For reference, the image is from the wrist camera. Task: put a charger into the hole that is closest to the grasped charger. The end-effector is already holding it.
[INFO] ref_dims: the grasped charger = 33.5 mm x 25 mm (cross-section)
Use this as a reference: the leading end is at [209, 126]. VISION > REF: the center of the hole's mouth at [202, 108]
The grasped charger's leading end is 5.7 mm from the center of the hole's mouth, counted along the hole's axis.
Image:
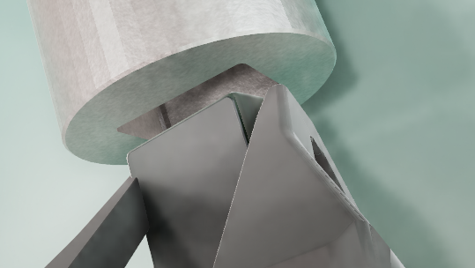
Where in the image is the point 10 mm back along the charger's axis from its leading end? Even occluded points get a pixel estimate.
[221, 167]
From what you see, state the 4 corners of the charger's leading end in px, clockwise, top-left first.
[121, 152], [232, 87], [296, 101], [192, 157]
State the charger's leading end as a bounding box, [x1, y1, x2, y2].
[121, 87, 296, 157]
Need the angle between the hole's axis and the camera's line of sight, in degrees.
69°
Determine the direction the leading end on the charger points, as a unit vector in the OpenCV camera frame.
[-0.27, -0.91, 0.32]
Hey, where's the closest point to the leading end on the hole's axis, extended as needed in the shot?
[209, 130]
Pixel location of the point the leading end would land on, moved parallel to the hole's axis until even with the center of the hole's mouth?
[202, 104]
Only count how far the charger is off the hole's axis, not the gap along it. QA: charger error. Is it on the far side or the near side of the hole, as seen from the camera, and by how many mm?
Near side, 3 mm
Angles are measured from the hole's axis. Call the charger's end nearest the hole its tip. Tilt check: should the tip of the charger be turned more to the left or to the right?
left
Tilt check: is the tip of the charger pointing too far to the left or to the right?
right
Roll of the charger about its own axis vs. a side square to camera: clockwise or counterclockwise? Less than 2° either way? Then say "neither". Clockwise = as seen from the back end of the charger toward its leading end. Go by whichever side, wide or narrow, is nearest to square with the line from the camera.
counterclockwise
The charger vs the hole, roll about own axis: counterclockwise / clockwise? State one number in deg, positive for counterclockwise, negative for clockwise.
+12
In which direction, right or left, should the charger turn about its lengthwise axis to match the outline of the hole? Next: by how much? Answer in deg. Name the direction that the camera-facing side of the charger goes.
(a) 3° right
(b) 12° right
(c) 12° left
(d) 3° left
b
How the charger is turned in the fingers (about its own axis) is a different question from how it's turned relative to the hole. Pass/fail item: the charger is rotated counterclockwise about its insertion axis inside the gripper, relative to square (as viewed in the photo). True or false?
True
